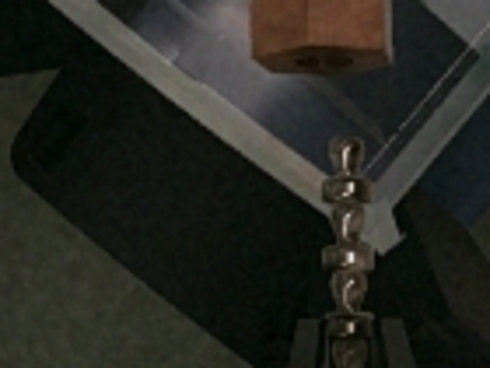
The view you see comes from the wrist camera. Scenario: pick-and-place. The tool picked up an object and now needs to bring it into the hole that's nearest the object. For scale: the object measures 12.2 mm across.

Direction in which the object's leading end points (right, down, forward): [-0.02, -0.99, 0.15]
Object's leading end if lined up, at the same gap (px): (326, 141)
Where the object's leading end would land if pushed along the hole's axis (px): (344, 58)
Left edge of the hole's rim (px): (294, 63)
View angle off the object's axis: 77.7°
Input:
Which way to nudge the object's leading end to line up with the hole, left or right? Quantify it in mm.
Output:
4.8 mm left
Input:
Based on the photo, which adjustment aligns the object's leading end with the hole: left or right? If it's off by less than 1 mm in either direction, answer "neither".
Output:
Left
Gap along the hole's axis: 19.4 mm
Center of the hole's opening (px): (324, 62)
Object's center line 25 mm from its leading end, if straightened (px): (349, 244)
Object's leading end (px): (346, 138)
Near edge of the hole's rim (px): (323, 55)
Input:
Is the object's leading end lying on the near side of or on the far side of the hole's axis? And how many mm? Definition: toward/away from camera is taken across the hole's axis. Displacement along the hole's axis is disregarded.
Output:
Unclear from this view: probably between 10.0 mm to the near side and 7.0 mm to the far side. I'd look again from closer, or from another side.
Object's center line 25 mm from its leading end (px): (348, 244)
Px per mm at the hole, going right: 4.1
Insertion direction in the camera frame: [-0.03, -1.00, 0.05]
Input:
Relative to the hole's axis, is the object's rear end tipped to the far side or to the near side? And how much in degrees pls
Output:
5.9° to the near side
